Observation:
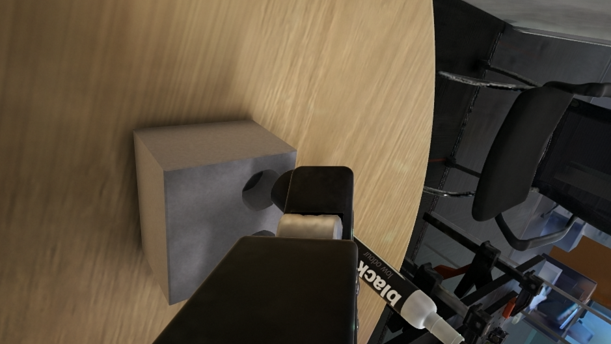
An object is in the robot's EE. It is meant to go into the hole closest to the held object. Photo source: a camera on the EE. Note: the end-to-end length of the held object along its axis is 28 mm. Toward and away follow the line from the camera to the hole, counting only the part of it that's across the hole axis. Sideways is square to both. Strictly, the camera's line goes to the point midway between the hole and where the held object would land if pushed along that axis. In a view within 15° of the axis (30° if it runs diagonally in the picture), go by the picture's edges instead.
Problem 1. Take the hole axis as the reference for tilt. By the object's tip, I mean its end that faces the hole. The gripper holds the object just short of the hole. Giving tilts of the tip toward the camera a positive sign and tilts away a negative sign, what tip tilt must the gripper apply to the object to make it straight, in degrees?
-11°
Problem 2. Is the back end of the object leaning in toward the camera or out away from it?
away
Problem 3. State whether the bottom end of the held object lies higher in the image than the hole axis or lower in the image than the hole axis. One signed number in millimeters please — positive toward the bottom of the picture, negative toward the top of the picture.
-7.2
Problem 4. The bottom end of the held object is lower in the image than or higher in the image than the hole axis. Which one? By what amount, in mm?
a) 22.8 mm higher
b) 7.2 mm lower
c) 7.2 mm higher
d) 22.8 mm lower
c
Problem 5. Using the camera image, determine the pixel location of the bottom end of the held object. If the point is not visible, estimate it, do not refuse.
[286, 186]
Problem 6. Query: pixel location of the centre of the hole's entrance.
[263, 190]
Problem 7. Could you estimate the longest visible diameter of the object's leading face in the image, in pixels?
42 px
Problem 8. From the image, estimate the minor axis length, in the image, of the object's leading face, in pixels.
23 px
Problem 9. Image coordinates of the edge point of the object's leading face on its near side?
[277, 178]
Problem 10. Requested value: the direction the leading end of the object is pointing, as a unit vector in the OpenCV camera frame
[-0.70, -0.49, 0.52]
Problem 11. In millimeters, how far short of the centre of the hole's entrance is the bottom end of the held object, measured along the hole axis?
9.5 mm
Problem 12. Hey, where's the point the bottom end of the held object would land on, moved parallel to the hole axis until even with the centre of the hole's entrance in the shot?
[273, 176]
